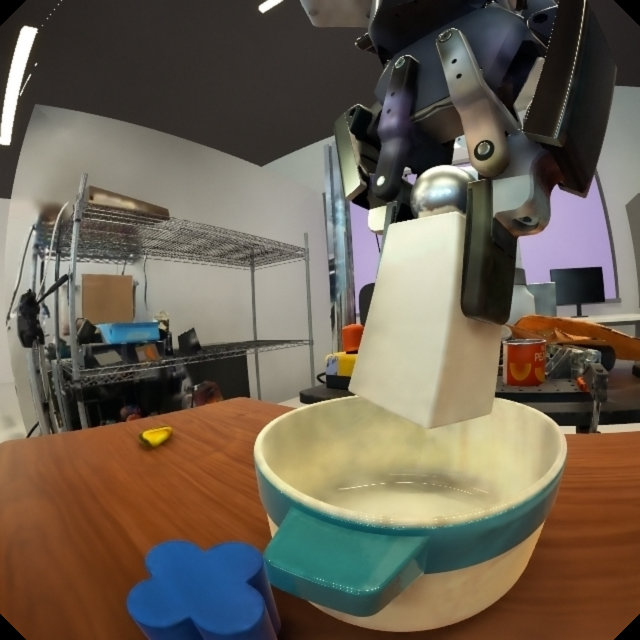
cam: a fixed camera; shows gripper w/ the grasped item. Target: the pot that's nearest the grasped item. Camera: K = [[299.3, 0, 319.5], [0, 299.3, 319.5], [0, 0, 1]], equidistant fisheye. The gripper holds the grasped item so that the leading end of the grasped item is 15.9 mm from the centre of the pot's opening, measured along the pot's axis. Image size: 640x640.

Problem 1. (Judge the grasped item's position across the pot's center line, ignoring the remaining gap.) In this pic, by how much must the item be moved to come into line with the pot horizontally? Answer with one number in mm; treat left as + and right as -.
+3.6 mm
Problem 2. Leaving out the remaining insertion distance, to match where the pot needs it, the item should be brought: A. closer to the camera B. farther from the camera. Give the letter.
B
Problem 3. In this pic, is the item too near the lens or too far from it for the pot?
Too near
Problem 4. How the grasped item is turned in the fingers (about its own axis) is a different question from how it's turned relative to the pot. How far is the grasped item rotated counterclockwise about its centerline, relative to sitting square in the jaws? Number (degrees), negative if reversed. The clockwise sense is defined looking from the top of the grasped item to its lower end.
-1.1
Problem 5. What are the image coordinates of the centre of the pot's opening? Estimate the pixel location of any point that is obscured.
(410, 427)
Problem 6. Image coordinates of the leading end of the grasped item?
(421, 404)
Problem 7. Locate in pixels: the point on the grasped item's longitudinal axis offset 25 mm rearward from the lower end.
(435, 328)
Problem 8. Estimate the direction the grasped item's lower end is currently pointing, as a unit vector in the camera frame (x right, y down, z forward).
[-0.15, 0.99, 0.03]
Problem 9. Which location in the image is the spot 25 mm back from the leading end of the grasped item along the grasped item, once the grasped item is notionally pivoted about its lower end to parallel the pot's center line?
(420, 327)
